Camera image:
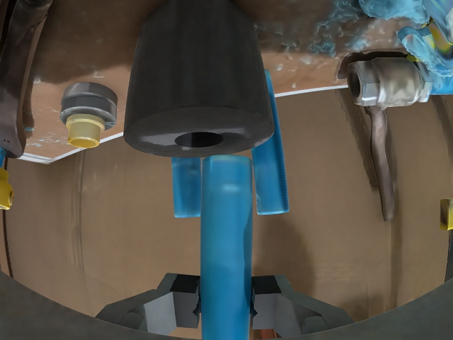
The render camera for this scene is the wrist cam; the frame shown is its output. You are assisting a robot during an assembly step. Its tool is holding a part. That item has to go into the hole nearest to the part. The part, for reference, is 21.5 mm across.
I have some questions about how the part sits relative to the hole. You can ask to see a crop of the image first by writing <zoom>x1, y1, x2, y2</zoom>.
<zoom>100, 30, 380, 310</zoom>
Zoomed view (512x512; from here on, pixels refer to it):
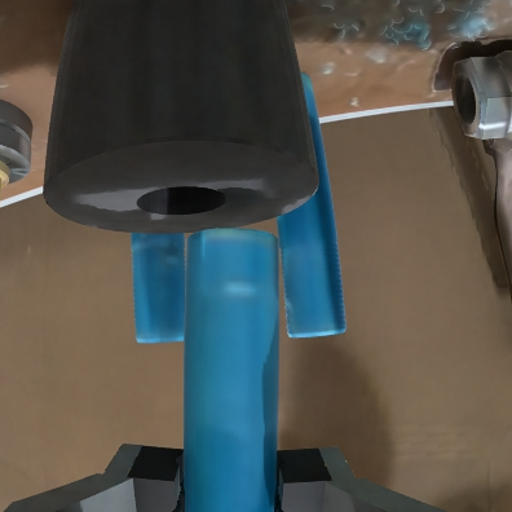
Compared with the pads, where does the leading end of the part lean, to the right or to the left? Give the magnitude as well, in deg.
0°
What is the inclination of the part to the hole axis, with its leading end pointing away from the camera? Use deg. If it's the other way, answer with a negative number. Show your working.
If it were straight, the part would be seen about 78° from end-on
It's seen about 77° from end-on
Its back end leans 78 - 77 = 1° nearer to the camera, so its leading end points further from the camera
Answer: +1
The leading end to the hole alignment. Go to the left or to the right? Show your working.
Leading end at [232, 239], hole at [181, 202]
Gap along the axis ≈ 10.7 mm
Pushed straight in, it lands at [229, 195]
Its miss has a component of 48.1 px to the right
Scale that way ≈ 4.1 px/mm
Offset = 48.1 / 4.1 = 11.7 mm
Answer: left
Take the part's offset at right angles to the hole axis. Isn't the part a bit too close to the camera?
Yes
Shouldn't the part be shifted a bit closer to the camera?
No
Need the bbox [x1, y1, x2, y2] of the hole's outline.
[136, 186, 226, 215]
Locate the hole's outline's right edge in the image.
[227, 199]
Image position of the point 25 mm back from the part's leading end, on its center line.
[231, 347]
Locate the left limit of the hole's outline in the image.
[137, 205]
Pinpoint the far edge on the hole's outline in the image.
[184, 214]
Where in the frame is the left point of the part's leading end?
[186, 238]
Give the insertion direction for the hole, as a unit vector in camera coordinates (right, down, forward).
[-0.07, -0.98, 0.16]
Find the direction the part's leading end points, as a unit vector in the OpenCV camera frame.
[0.01, -0.98, 0.19]
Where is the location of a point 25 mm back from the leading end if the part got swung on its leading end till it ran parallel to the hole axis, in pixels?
[240, 346]
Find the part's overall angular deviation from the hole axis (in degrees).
5
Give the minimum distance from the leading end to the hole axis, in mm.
12.0
